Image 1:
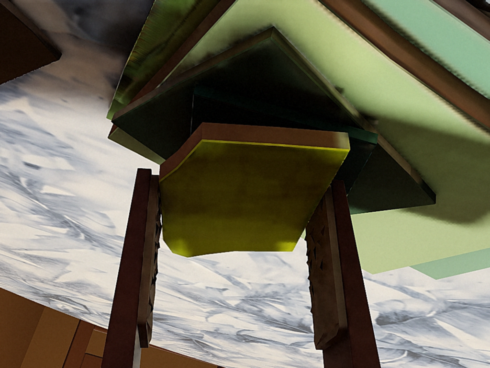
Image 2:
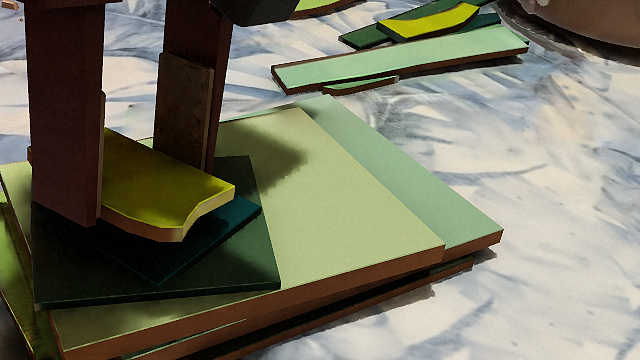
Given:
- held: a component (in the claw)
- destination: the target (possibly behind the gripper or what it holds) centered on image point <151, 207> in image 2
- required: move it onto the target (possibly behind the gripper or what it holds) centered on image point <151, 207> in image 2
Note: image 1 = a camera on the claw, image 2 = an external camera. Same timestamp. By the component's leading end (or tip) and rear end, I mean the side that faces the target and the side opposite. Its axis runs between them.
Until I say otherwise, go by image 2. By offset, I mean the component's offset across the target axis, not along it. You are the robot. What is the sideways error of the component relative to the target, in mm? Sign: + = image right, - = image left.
-7 mm
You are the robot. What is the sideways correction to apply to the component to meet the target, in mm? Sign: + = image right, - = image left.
+7 mm
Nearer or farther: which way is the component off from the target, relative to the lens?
Nearer
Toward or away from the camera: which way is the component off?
Toward the camera
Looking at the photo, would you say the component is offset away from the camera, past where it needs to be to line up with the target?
No
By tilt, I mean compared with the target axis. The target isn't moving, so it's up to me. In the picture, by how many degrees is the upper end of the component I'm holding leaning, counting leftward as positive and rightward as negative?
-7°
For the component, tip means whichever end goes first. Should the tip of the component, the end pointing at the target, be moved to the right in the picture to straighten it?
Yes
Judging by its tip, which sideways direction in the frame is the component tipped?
Left
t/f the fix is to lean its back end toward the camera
true
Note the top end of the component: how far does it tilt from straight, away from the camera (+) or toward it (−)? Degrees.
12°
